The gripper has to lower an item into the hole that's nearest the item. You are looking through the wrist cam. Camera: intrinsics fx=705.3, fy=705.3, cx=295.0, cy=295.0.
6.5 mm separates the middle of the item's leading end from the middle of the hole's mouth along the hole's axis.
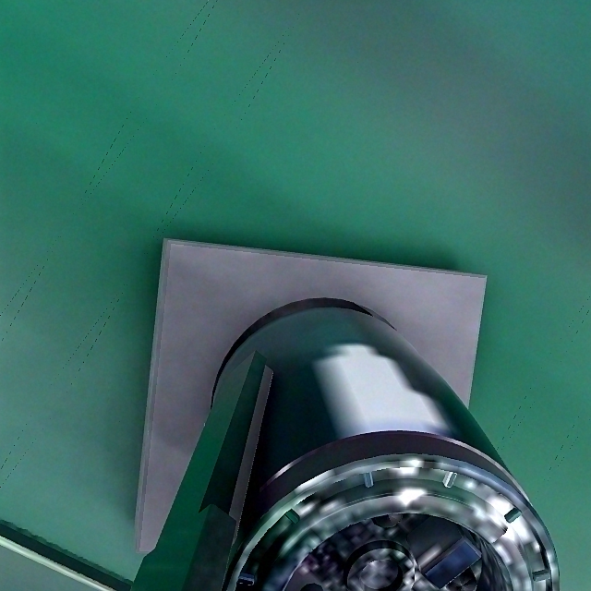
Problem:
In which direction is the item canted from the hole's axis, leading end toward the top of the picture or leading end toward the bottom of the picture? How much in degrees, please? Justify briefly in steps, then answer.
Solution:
Leading end at (323, 412)
50 mm back along its center line: (353, 498)
If it were straight, that would be at (381, 468)
The difference has a component of 29.4 px toward the bottom of the picture
At about 3.96 px/mm, that's 29.4 / 3.96 = 7.4 mm
Its back end leans asin(7.4 / 50) = 9° that way, so its leading end points toward the top of the picture
Answer: 9 deg up

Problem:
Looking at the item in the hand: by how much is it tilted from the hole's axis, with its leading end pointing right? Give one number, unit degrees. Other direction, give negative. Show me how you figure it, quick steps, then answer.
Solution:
Leading end at (323, 412)
50 mm back along its center line: (353, 498)
If it were straight, that would be at (381, 468)
The difference has a component of 25.9 px left
At about 3.91 px/mm, that's 25.9 / 3.91 = 6.6 mm
Its back end leans asin(6.6 / 50) = 8° that way, so its leading end points right
Answer: +8
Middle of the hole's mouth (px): (319, 406)
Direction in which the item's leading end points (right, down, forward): [-0.11, -0.26, 0.96]
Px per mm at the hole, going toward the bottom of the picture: 3.0
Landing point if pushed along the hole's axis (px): (317, 406)
